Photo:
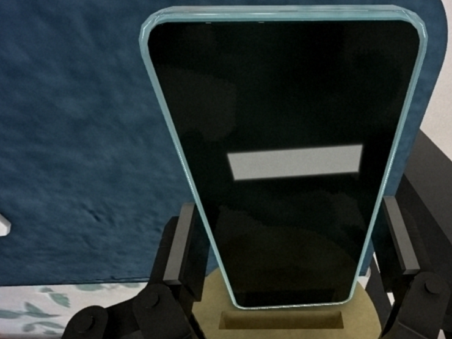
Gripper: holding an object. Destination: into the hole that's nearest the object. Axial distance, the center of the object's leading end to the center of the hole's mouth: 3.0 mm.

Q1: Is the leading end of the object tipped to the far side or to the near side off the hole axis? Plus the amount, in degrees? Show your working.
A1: Leading end at (293, 300)
50 mm back along its center line: (291, 254)
If it were straight, that would be at (298, 250)
The difference has a component of 4.6 px to the near side
At about 1.39 px/mm, that's 4.6 / 1.39 = 3.3 mm
Its back end leans asin(3.3 / 50) = 4° that way, so its leading end points to the far side
Answer: Far side, 4°

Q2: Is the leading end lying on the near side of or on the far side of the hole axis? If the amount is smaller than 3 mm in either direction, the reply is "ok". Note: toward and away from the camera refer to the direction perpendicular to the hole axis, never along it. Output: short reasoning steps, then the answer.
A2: Leading end at (293, 300), hole at (282, 319)
Gap along the axis ≈ 3.0 mm
Pushed straight in, it lands at (292, 302)
Its miss has a component of 18.2 px to the far side
Scale that way ≈ 1.38 px/mm
Offset = 18.2 / 1.38 = 13.2 mm
Answer: Far side

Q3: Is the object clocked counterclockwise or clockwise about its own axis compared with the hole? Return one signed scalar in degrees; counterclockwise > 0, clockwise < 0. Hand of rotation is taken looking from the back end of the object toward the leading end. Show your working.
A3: Across its leading end, its midline runs from (242, 303) to (342, 297)
Matched to the hole, that would run from (242, 301) to (342, 298)
So it's rolled about 1° counterclockwise
Answer: 1

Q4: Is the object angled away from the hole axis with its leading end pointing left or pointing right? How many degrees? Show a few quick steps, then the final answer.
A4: Leading end at (293, 300)
50 mm back along its center line: (291, 254)
If it were straight, that would be at (298, 250)
The difference has a component of 6.0 px left
At about 1.85 px/mm, that's 6.0 / 1.85 = 3.2 mm
Its back end leans asin(3.2 / 50) = 4° that way, so its leading end points right
Answer: Right, 4°

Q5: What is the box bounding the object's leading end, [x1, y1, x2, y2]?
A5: [242, 290, 344, 309]

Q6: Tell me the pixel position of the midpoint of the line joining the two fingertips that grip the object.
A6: (290, 207)

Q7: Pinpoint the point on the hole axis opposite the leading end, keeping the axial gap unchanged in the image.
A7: (282, 317)
